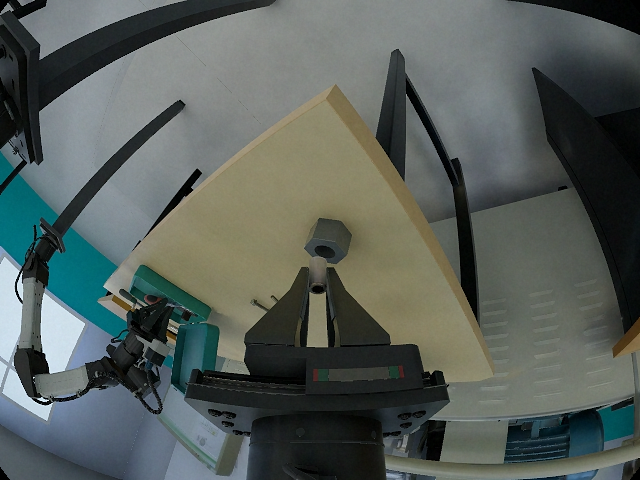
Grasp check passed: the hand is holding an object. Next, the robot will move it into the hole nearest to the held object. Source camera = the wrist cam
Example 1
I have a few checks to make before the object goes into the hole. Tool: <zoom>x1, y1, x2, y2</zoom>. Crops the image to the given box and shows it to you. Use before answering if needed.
<zoom>280, 210, 380, 310</zoom>
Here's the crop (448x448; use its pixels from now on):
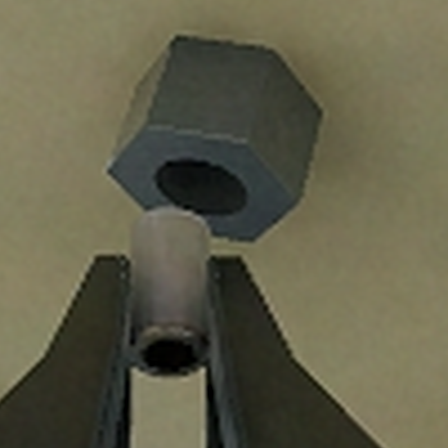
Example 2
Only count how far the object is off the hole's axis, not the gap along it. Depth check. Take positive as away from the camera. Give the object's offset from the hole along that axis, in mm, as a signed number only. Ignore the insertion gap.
-5
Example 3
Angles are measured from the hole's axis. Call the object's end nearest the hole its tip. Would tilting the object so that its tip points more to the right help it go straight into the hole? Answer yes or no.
yes
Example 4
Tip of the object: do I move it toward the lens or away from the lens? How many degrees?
Toward the lens, 11.7°
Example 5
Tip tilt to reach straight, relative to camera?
11.7° toward the camera.
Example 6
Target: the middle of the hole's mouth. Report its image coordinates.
(201, 188)
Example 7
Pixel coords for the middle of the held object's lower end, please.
(169, 232)
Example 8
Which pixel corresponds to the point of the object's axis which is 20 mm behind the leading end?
(169, 340)
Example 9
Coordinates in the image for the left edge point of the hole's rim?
(154, 174)
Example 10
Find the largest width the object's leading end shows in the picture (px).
82 px
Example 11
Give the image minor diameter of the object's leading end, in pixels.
54 px
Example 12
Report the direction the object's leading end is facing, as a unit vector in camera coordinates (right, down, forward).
[0.00, -0.69, 0.72]
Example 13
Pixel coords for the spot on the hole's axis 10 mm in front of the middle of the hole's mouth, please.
(185, 240)
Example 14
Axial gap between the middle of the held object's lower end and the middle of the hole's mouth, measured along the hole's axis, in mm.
13 mm
